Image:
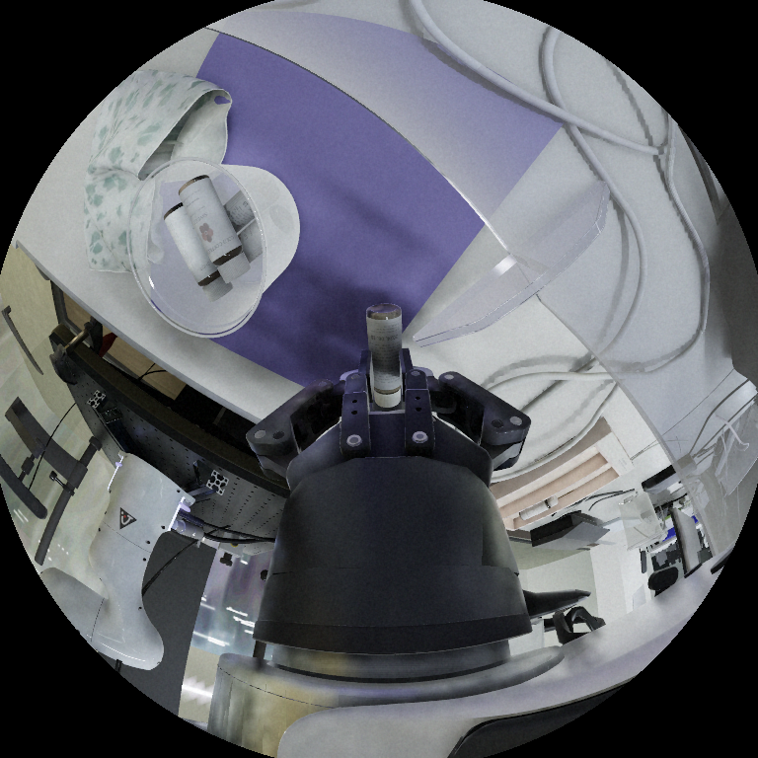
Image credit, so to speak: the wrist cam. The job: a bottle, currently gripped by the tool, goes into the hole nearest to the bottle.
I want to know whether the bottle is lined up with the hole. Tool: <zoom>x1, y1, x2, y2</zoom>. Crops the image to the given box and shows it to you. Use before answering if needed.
<zoom>310, 320, 460, 470</zoom>
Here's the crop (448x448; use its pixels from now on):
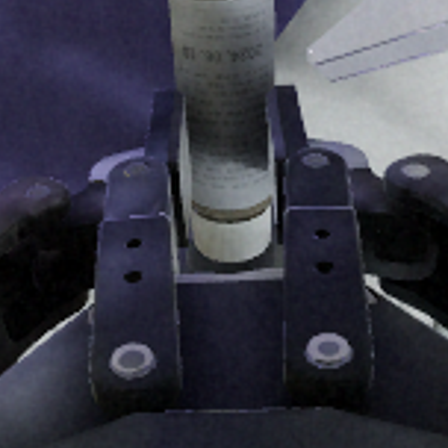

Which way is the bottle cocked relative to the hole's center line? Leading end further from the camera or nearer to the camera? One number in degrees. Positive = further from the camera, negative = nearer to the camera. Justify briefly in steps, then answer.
Leading end at [232, 239]
50 mm back along its center line: [225, 74]
If it were straight, that would be at [226, 87]
The difference has a component of 14.3 px further from the camera
At about 2.38 px/mm, that's 14.3 / 2.38 = 6.0 mm
Its rear end leans asin(6.0 / 50) = 7° that way, so its leading end points nearer to the camera
So: -7
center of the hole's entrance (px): [231, 254]
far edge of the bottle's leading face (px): [231, 215]
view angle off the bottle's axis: 51 degrees
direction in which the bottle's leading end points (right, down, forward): [0.05, 0.83, 0.56]
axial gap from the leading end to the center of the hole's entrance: 5.4 mm
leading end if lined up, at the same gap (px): [230, 240]
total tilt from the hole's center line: 7 degrees
